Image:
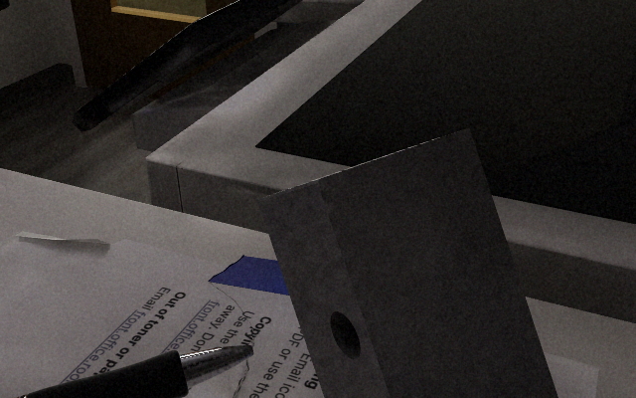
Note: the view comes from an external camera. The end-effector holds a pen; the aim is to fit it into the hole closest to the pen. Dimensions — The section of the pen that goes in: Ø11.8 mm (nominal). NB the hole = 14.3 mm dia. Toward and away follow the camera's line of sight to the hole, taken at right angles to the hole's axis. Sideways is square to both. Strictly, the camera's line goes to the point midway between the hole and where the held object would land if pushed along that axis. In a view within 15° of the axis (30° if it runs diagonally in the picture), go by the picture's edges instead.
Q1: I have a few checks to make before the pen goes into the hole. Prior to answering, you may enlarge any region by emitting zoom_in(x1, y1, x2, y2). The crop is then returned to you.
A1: zoom_in(50, 58, 390, 398)
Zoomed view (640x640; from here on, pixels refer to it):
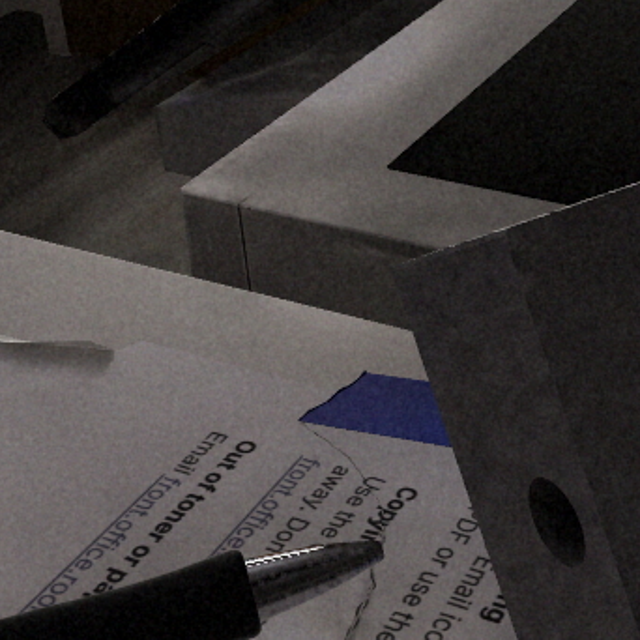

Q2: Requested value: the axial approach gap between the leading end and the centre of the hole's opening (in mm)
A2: 28.0 mm

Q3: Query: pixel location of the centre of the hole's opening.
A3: (556, 522)

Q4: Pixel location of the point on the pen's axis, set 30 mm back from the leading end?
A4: (159, 620)

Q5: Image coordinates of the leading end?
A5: (381, 549)

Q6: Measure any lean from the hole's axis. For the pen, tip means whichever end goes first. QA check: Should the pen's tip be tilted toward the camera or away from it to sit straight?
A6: The tip should be tilted 12° away from the camera.

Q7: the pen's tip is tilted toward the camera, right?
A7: yes

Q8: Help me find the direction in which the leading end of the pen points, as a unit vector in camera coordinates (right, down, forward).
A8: [0.93, -0.25, 0.26]

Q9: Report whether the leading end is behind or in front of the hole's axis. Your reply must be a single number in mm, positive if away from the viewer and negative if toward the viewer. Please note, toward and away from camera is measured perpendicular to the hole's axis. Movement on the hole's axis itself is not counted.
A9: -5.1

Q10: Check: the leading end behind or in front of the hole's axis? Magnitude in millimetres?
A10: In front, 5.1 mm

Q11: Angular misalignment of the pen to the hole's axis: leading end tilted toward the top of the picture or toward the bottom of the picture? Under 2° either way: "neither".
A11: Down

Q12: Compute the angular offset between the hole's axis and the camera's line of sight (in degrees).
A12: 64°

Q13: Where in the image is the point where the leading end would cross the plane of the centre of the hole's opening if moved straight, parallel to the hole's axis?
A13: (549, 471)

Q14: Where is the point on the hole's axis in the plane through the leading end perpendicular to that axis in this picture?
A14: (392, 602)
